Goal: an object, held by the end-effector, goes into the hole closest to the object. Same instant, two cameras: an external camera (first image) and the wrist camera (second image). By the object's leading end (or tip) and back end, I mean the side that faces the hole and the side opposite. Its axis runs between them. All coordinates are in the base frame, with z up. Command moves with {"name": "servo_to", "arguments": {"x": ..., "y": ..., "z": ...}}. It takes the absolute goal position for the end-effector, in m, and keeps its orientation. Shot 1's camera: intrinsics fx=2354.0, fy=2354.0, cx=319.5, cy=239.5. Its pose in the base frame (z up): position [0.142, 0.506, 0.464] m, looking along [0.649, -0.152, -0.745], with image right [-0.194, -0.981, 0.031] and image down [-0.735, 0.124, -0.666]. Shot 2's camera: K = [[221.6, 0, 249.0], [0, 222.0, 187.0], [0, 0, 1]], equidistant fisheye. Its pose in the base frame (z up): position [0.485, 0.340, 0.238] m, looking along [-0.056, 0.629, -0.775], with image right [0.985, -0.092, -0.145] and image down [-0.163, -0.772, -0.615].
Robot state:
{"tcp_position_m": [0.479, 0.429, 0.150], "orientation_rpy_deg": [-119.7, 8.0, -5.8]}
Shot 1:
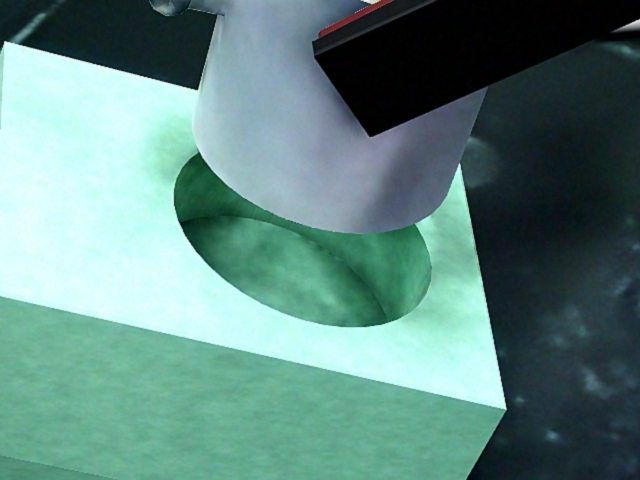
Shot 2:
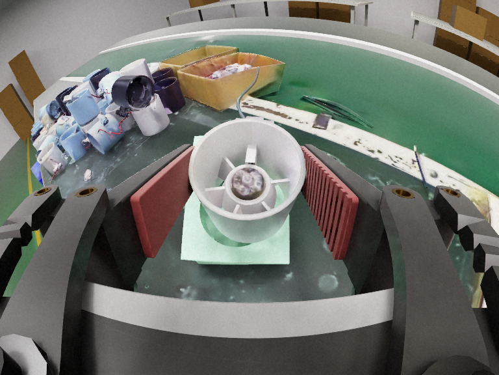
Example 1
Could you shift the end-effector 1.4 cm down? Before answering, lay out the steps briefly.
Now at [0.479, 0.429, 0.150]
Move by [0.000, 0.000, -0.014]
x: 0.479 + 0.000 = 0.479
y: 0.429 + 0.000 = 0.429
z: 0.150 - 0.014 = 0.136
Answer: {"name": "servo_to", "arguments": {"x": 0.479, "y": 0.429, "z": 0.136}}
